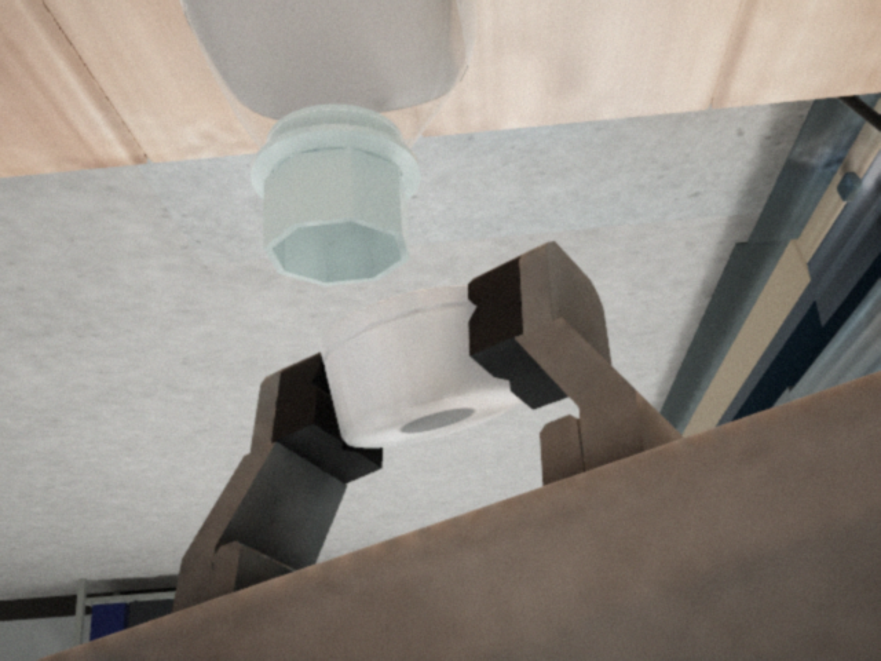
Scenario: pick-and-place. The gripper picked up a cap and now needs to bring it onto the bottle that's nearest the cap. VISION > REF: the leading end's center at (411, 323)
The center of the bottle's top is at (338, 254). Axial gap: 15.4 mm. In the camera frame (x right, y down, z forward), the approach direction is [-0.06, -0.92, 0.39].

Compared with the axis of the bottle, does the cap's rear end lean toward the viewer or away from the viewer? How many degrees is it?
Away, 5 deg
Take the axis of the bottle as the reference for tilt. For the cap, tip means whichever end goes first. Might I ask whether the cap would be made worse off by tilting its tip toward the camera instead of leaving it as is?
Yes
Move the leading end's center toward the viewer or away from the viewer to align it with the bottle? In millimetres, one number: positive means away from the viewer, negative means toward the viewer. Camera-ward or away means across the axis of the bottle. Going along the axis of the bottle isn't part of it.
+3.6
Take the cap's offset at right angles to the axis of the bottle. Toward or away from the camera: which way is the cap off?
Toward the camera
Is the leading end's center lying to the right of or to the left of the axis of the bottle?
Right
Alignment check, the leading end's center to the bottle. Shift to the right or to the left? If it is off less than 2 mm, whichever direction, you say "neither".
Left
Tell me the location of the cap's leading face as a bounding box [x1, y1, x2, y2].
[319, 283, 500, 357]
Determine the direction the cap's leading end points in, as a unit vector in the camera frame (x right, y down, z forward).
[-0.26, -0.92, 0.29]
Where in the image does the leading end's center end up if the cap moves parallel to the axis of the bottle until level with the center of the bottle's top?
(406, 242)
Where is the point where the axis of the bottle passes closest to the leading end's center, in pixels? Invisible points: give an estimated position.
(340, 334)
